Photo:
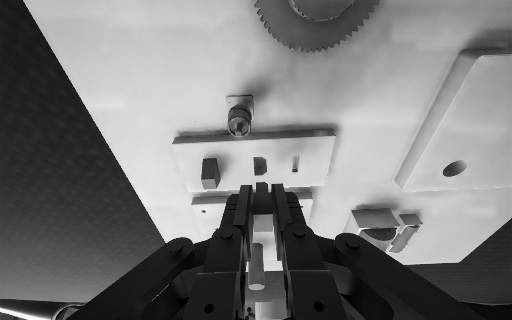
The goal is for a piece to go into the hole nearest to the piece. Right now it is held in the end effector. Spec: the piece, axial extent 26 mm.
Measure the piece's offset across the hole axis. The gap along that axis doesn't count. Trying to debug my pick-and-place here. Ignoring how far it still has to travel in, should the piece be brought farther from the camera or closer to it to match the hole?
Closer

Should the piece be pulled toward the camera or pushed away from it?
pulled

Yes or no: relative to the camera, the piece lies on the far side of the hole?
Yes

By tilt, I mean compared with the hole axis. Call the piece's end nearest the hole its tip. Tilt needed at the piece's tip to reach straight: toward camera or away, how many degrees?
Away, 6°

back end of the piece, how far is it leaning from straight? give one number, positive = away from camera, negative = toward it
+6°

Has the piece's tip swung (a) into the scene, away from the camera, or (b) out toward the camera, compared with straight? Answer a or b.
b
